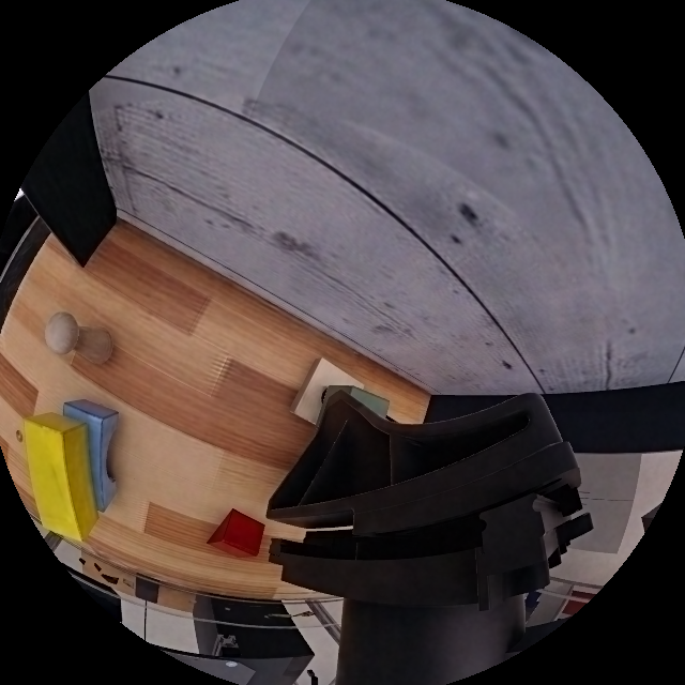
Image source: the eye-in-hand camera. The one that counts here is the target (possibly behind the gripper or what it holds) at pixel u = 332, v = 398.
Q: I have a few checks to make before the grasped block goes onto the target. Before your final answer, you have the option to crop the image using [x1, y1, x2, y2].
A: [260, 320, 430, 490]
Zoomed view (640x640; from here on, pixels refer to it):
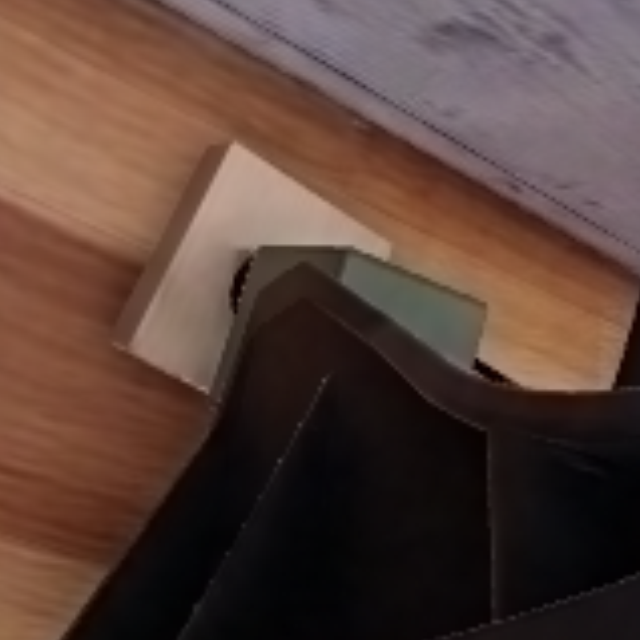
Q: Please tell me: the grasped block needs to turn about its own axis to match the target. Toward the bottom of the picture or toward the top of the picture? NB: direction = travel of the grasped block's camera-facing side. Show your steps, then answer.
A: Across its leading end, its midline runs from (275, 427) to (324, 270)
Matched to the target, that would run from (266, 423) to (332, 275)
So it's rolled about 8° toward the bottom of the picture
Answer: Up
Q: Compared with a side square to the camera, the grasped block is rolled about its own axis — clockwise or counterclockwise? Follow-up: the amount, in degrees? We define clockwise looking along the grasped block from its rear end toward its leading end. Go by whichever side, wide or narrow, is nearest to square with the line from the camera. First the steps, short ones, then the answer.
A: Across its leading end, its midline runs from (275, 427) to (324, 270)
Square to the camera, that would run from (283, 428) to (316, 268)
So it's rolled about 6° clockwise
Answer: Clockwise, 6°
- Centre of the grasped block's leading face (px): (300, 348)
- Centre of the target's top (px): (271, 294)
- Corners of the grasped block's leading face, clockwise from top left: (255, 243), (387, 295), (342, 445), (202, 405)
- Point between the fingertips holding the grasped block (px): (356, 315)
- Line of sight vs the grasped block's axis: 31°
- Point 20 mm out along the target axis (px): (326, 302)
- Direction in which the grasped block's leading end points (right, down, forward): [-0.51, 0.14, 0.85]
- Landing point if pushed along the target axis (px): (260, 339)
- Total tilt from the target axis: 1°
